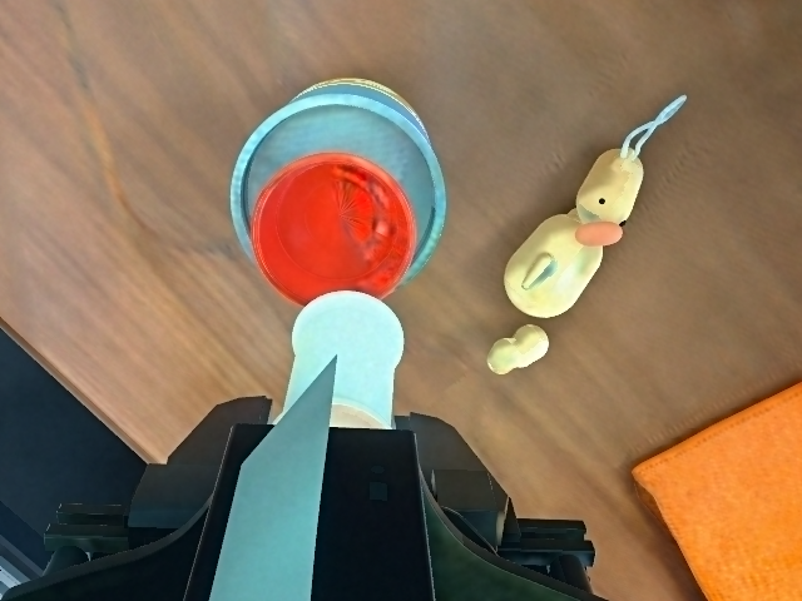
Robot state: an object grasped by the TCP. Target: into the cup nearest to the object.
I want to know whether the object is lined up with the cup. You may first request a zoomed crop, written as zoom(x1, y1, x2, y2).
zoom(100, 101, 600, 601)
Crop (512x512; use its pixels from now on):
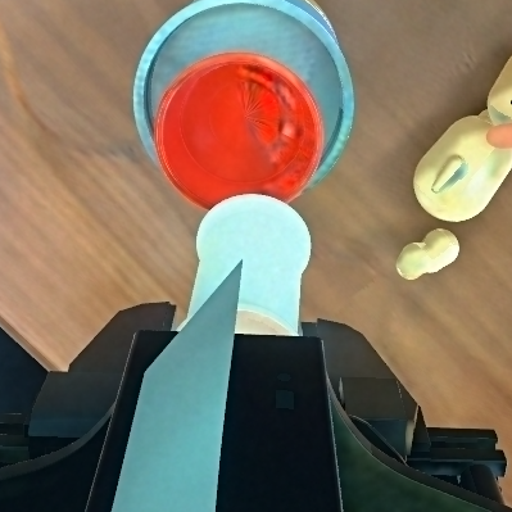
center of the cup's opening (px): (239, 138)
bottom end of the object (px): (254, 243)
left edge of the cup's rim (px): (162, 123)
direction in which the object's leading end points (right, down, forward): [0.02, -0.48, 0.87]
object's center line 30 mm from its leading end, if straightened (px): (247, 291)
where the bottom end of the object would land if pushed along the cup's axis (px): (258, 208)
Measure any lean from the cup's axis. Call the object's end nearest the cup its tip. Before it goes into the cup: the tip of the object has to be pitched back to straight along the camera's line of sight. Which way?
Away from the lens
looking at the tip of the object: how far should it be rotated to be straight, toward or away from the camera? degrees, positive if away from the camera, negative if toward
+11°
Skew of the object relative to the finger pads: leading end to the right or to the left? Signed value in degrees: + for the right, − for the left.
+3
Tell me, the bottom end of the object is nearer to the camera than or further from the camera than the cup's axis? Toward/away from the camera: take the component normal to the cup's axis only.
further
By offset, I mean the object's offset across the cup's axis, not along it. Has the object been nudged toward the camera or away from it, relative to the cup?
Away from it
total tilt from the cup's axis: 11°
